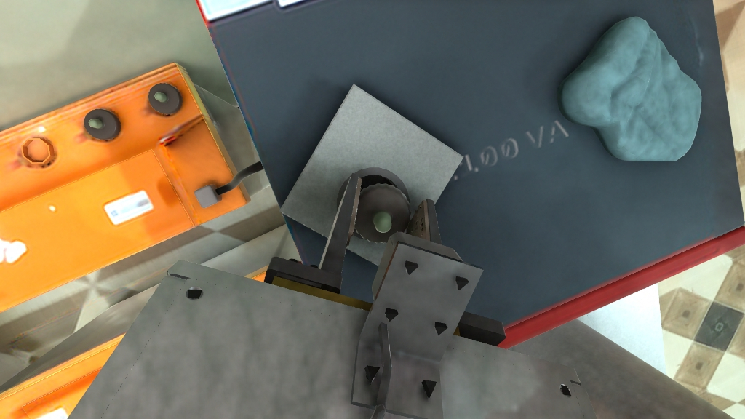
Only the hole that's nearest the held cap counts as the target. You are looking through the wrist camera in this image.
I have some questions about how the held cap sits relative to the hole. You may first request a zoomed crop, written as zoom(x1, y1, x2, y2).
zoom(290, 130, 440, 280)
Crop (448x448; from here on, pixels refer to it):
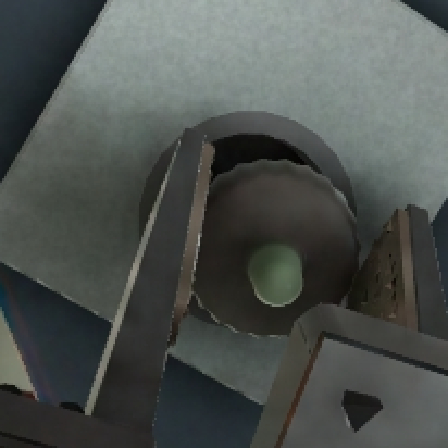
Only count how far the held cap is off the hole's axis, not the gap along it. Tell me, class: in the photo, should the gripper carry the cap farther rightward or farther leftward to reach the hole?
It should carry it farther leftward.
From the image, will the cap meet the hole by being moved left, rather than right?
Yes
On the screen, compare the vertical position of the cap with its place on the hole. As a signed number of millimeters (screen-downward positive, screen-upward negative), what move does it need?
-3.6 mm
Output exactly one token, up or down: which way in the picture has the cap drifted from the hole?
down
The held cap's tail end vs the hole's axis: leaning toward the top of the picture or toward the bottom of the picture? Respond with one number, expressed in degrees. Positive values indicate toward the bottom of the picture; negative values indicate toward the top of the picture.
11.0
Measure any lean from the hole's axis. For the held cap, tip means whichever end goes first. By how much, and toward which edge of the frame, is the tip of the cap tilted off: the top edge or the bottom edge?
11.0° toward the top edge
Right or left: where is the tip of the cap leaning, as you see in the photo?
right
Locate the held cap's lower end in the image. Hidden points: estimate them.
(269, 242)
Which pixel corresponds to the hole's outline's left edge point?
(160, 223)
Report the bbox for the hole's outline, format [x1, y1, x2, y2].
[160, 133, 335, 308]
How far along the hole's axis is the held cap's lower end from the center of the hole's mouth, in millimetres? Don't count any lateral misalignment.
Unclear from nearly end-on: about 0 to 13 mm. A side view would help.
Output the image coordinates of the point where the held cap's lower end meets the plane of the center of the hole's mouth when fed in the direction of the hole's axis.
(265, 238)
